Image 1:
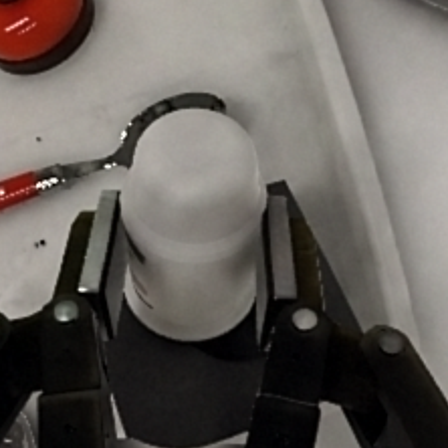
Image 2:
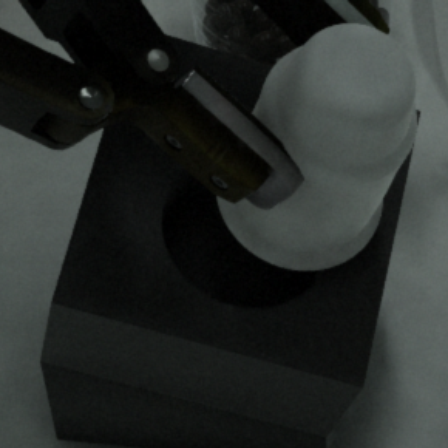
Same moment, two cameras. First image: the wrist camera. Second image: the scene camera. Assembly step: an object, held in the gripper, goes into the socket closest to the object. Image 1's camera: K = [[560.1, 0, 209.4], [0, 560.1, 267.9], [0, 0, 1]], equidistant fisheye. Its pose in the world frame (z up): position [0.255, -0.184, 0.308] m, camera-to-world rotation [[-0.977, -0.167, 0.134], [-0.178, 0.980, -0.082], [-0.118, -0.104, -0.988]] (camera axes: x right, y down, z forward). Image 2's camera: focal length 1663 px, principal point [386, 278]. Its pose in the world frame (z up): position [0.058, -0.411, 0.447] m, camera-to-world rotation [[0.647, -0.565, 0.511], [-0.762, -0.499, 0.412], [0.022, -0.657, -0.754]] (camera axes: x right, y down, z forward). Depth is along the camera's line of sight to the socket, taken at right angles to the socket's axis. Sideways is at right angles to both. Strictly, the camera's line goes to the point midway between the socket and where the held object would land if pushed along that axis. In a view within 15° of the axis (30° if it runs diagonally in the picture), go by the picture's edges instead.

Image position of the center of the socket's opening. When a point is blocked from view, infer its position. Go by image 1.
[237, 296]
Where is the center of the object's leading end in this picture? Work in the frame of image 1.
[190, 276]
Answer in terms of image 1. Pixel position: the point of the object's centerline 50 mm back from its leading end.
[193, 192]
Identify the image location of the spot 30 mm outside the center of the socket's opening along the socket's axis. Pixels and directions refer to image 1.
[245, 254]
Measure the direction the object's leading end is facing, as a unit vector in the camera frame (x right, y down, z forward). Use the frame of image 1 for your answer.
[-0.05, 0.45, 0.89]
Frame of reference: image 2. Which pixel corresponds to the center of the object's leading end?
[299, 192]
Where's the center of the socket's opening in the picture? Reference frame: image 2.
[248, 226]
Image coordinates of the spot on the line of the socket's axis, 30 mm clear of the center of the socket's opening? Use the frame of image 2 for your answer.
[269, 178]
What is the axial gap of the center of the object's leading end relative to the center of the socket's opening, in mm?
2.5 mm
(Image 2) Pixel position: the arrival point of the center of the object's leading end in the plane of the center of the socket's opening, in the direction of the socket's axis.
[297, 196]
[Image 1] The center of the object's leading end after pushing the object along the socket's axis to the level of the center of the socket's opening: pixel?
[190, 280]
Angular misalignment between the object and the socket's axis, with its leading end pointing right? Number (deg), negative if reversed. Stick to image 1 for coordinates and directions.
0
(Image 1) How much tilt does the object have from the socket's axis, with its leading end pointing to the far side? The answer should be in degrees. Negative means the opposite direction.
-1
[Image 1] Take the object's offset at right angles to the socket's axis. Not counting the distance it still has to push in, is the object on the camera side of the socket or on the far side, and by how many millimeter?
On the far side, 4.1 mm.
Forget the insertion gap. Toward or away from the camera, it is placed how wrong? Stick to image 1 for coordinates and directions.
Too far away from the camera
